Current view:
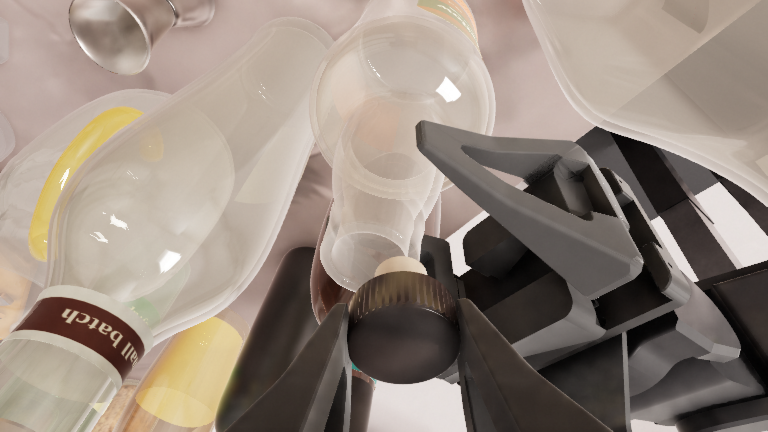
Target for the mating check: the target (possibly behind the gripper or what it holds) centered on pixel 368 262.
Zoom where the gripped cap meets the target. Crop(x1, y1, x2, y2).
crop(320, 170, 560, 410)
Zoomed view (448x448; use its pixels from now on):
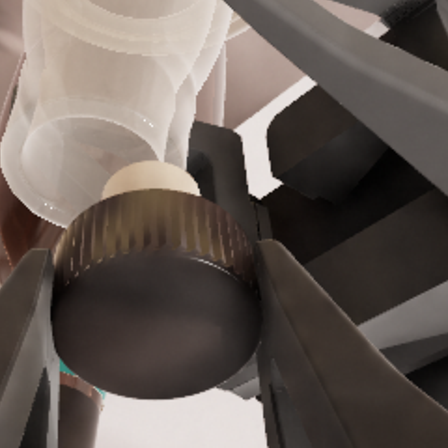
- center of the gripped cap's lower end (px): (150, 196)
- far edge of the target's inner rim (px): (83, 220)
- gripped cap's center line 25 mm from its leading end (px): (155, 319)
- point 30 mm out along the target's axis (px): (55, 335)
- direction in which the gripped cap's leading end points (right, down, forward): [0.01, -0.52, 0.85]
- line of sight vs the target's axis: 46 degrees
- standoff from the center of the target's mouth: 2.7 mm
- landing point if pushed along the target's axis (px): (152, 184)

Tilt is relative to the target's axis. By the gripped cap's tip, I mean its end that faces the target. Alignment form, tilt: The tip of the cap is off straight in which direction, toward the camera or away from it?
The tip is off straight by 8° away from the camera.
